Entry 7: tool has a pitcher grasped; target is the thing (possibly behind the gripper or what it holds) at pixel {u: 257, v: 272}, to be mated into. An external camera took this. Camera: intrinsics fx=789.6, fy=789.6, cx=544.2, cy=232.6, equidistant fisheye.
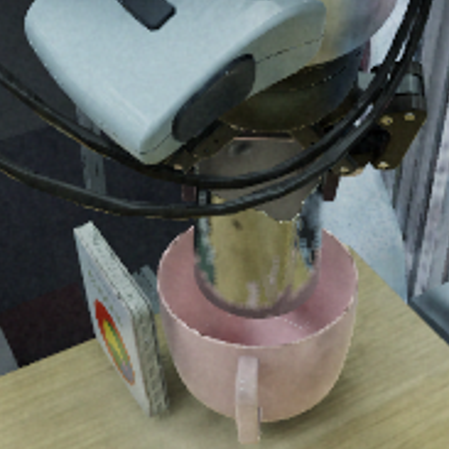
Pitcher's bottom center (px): (257, 266)
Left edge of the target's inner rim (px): (160, 272)
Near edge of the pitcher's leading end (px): (257, 319)
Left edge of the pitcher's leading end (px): (192, 266)
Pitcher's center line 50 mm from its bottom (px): (258, 207)
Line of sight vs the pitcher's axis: 40°
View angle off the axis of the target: 48°
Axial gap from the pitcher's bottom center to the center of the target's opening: 13.1 mm
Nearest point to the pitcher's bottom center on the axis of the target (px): (257, 256)
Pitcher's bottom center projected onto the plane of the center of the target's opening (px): (257, 282)
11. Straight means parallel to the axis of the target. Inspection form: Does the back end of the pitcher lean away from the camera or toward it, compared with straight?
The back end leans 8° toward the camera.
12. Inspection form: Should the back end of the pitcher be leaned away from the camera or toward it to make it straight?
The back end should be leaned 8° away from the camera.
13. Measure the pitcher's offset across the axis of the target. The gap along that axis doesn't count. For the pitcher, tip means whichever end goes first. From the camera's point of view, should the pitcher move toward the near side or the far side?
Toward the far side.
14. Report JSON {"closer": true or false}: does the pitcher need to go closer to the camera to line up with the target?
{"closer": false}
